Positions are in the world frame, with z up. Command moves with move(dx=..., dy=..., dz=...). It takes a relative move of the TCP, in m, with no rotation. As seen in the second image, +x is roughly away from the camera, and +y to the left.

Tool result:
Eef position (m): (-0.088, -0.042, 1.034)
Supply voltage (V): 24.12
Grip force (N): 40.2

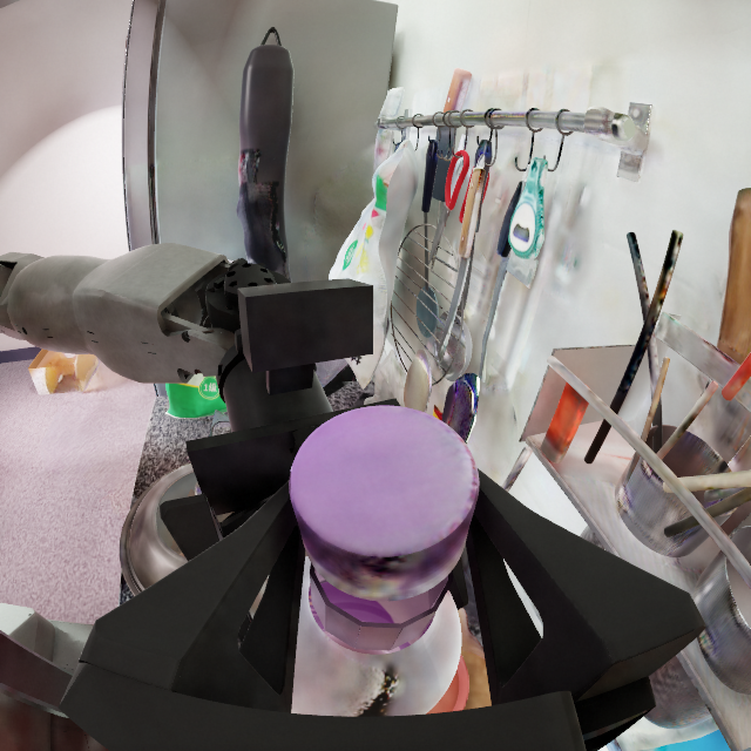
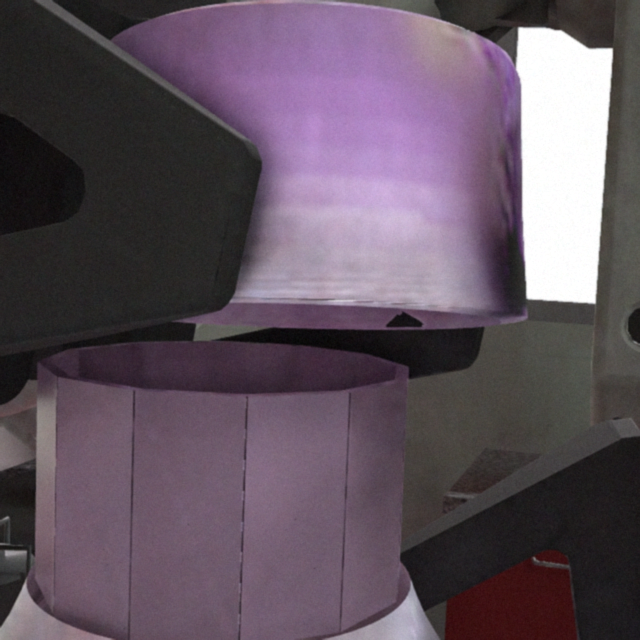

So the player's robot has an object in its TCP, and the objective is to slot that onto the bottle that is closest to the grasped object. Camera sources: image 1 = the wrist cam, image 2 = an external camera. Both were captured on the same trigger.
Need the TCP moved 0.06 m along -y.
move(dx=0.000, dy=-0.060, dz=0.000)
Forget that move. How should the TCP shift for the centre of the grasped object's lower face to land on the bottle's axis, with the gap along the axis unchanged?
move(dx=0.005, dy=0.009, dz=0.000)
